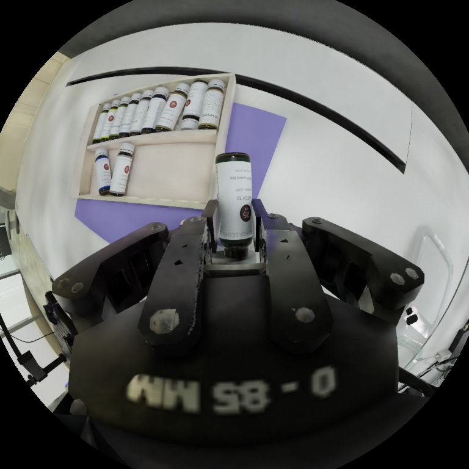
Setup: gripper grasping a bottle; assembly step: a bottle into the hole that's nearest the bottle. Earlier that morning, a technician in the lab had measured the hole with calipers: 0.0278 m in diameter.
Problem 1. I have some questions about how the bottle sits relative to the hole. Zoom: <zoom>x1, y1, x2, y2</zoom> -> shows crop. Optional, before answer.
<zoom>150, 120, 310, 280</zoom>
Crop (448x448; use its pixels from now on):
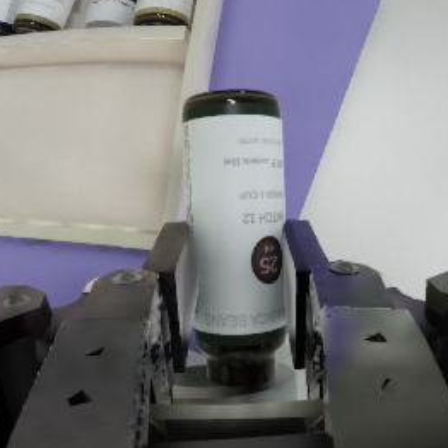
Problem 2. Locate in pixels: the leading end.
[242, 373]
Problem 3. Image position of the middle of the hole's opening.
[210, 374]
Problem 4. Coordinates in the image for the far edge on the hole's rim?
[211, 364]
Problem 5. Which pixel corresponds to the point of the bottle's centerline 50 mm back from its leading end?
[234, 178]
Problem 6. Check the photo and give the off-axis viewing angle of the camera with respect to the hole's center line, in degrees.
76.4°
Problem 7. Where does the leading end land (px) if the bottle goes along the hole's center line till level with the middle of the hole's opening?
[242, 384]
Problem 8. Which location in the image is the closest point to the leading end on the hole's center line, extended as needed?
[210, 364]
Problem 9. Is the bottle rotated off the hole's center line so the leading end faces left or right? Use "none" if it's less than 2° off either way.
none
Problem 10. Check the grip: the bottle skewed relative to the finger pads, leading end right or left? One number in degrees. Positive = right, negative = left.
0.2
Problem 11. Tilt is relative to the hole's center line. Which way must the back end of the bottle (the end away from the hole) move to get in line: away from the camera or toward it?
Away from the camera
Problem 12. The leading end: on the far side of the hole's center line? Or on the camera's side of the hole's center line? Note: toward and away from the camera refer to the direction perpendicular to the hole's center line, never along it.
Camera's side
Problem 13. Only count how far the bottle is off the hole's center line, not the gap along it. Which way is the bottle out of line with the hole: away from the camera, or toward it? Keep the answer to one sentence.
It is out of line toward the camera.
